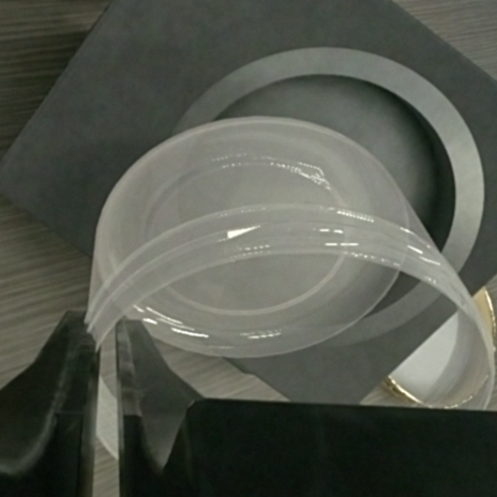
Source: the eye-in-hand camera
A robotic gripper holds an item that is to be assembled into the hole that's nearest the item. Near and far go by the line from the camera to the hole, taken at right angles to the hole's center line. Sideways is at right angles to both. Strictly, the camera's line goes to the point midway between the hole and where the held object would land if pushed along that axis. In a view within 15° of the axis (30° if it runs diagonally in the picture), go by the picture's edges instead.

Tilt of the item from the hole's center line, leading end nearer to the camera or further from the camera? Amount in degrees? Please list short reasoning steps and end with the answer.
If it were straight, the item would be seen about 24° from end-on
It's seen about 41° from end-on
Its back end leans 41 - 24 = 17° further from the camera, so its leading end points nearer to the camera
Answer: nearer, 17°
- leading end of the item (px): (244, 236)
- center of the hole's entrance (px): (312, 207)
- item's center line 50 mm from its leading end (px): (278, 393)
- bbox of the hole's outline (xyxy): [177, 74, 455, 326]
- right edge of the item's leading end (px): (385, 192)
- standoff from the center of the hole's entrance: 21.9 mm
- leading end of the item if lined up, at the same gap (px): (329, 236)
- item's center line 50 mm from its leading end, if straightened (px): (270, 338)
